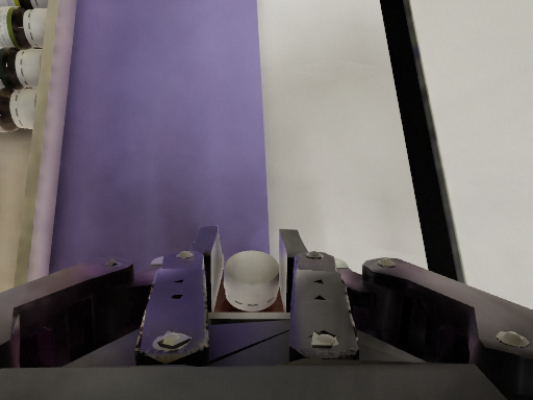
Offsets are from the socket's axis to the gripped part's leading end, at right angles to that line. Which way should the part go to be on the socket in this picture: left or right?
left
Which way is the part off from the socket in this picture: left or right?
right
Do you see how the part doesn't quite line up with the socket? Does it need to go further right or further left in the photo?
It needs to go further left.
